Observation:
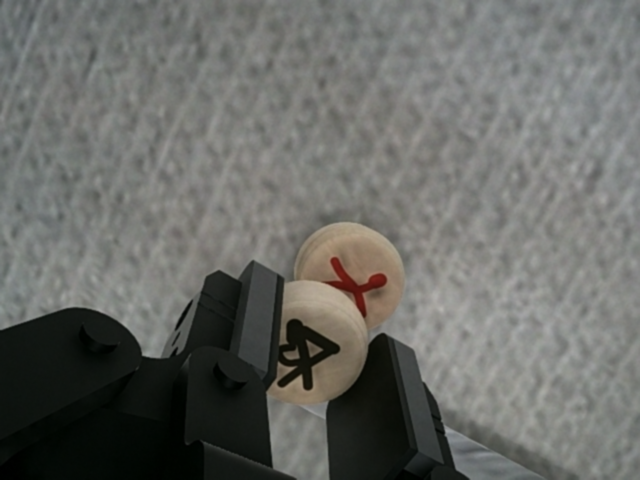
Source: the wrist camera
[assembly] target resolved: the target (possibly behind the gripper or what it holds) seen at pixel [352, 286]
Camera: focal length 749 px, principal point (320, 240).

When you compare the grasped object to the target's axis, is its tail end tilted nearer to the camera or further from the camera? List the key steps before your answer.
If it were straight, the grasped object would be seen about 19° from end-on
It's seen about 30° from end-on
Its tail end leans 30 - 19 = 11° further from the camera, so its leading end points nearer to the camera
=> Further

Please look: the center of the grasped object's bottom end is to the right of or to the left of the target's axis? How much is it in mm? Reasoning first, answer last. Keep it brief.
Leading end at (304, 328), target at (352, 286)
Gap along the axis ≈ 15.3 mm
Pushed straight on, it lands at (303, 306)
Its miss has a component of 51.0 px to the left
Scale that way ≈ 4.41 px/mm
Offset = 51.0 / 4.41 = 11.6 mm
=> Left, 11.6 mm

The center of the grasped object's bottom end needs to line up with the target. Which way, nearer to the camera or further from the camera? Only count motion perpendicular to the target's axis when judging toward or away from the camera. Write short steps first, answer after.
Leading end at (304, 328), target at (352, 286)
Gap along the axis ≈ 15.3 mm
Pushed straight on, it lands at (303, 306)
Its miss has a component of 12.3 px further from the camera
Scale that way ≈ 4.23 px/mm
Offset = 12.3 / 4.23 = 2.9 mm
=> Nearer

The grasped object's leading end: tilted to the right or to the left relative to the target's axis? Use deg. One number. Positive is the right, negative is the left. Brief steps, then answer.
Leading end at (304, 328)
10 mm back along its center line: (305, 354)
If it were straight, that would be at (305, 345)
The difference has a component of 2.0 px to the left
At about 5.14 px/mm, that's 2.0 / 5.14 = 0.4 mm
Its tail end leans asin(0.4 / 10) = 2° that way, so its leading end points to the right
=> +2
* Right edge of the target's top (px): (403, 278)
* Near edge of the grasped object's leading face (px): (295, 277)
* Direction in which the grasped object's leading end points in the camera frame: [-0.02, -0.40, 0.92]
